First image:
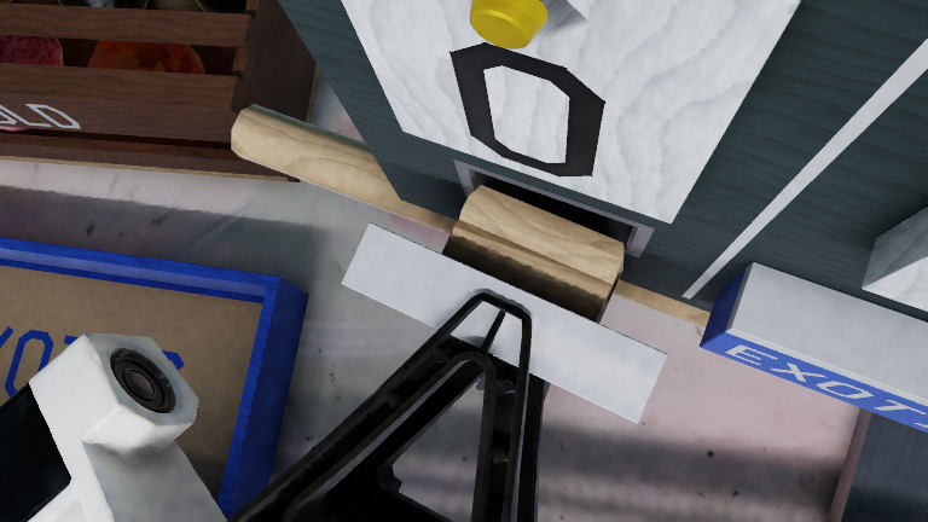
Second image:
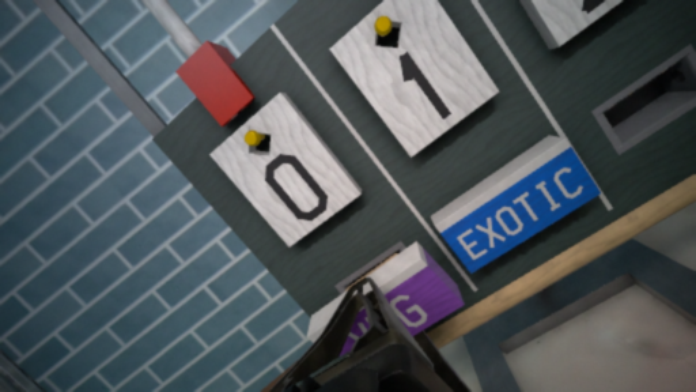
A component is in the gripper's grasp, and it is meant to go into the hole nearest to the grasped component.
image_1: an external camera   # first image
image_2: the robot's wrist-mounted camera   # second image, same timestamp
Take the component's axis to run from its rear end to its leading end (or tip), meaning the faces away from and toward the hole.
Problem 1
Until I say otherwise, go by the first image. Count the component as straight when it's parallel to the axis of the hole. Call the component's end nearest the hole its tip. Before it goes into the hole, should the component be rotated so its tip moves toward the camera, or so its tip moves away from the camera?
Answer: It should be rotated so its tip moves away from the camera.
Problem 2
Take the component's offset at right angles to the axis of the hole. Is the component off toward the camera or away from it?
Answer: toward
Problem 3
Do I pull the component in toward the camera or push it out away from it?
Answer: Push it out away from the camera, 3.0 mm.
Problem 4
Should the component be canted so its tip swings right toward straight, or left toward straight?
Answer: Left
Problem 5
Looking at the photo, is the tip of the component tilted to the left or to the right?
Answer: To the right.
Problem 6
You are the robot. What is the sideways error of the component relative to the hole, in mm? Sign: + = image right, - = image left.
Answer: +1.4 mm
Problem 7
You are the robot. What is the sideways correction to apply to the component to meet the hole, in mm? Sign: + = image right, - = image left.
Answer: -1.4 mm
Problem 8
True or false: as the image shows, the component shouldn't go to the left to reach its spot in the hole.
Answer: False
